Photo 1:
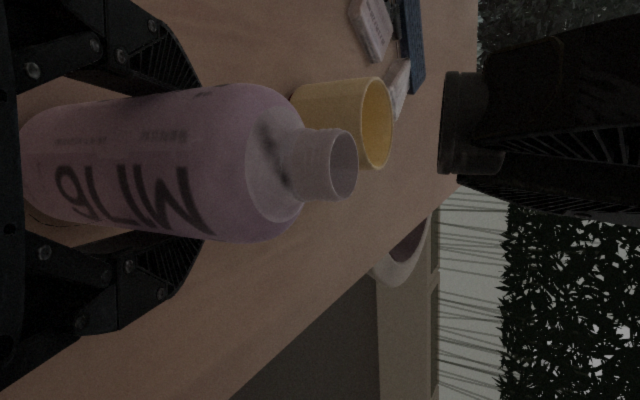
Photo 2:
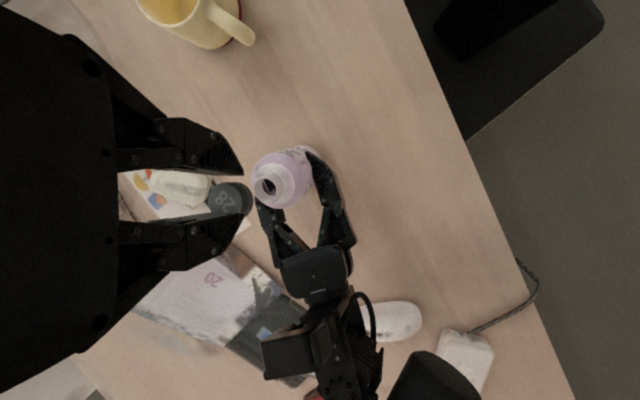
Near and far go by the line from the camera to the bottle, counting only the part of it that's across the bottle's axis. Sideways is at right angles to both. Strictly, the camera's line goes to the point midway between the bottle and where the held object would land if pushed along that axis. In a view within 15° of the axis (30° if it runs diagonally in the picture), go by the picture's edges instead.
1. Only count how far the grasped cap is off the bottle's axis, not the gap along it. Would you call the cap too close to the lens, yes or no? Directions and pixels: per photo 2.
No
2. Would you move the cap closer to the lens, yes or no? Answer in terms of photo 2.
Yes
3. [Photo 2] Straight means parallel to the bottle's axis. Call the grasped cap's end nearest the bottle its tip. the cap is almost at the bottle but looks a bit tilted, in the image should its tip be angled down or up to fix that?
its tip should be angled up.
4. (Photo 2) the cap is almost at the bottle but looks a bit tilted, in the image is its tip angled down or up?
its tip is angled down.
